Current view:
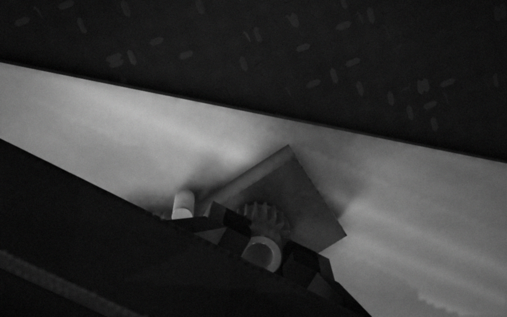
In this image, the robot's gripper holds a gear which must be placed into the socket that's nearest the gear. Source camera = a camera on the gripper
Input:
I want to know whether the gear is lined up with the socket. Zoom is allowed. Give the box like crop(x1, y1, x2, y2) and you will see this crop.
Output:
crop(190, 167, 340, 317)
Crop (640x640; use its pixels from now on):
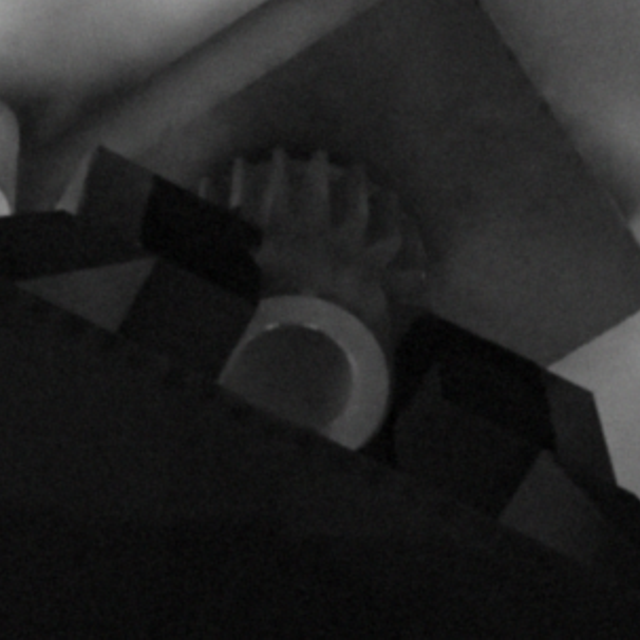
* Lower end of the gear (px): (292, 273)
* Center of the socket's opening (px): (289, 290)
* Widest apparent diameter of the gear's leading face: 265 px
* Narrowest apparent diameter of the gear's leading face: 242 px
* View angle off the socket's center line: 26°
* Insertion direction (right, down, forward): [-0.08, -0.29, 0.95]
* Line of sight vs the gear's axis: 24°
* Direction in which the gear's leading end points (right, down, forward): [0.01, -0.28, 0.96]
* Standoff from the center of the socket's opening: 2.8 mm
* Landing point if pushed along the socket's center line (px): (289, 259)
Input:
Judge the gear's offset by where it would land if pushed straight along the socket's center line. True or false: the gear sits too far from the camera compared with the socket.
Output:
False
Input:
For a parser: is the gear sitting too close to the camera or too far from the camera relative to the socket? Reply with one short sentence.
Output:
It is too close to the camera.
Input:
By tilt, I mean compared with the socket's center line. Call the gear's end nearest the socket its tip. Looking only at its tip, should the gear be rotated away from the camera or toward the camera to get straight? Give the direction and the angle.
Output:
Toward the camera, 2°
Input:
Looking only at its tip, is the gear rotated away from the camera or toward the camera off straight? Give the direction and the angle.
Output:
Away from the camera, 2°
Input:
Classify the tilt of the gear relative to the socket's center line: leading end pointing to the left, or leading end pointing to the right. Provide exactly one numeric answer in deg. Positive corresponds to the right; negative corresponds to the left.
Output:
5
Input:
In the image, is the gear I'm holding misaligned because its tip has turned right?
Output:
Yes
